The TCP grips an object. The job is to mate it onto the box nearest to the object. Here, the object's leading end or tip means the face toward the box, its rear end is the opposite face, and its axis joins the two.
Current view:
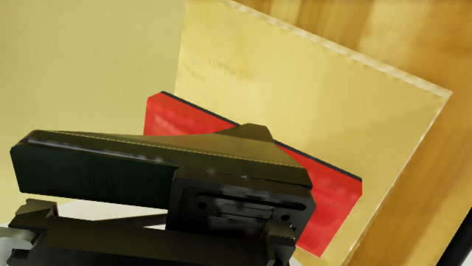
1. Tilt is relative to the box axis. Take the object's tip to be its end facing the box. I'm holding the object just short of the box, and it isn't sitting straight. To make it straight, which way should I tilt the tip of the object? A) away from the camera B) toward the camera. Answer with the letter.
B
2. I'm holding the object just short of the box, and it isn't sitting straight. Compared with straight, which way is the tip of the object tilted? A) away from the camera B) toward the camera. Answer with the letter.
A
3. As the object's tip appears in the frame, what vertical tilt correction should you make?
Tip tilted down
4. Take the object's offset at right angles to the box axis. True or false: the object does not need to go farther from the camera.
False
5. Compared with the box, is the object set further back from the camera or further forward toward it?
Further forward
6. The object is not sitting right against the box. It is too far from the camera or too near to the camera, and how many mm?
Too near to the camera, by 18 mm.
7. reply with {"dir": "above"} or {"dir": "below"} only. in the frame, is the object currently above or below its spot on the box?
{"dir": "below"}
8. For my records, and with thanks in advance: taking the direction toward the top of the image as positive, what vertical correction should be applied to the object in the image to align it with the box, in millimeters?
+27 mm
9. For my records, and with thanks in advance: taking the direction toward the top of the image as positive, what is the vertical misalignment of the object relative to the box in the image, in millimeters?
-27 mm
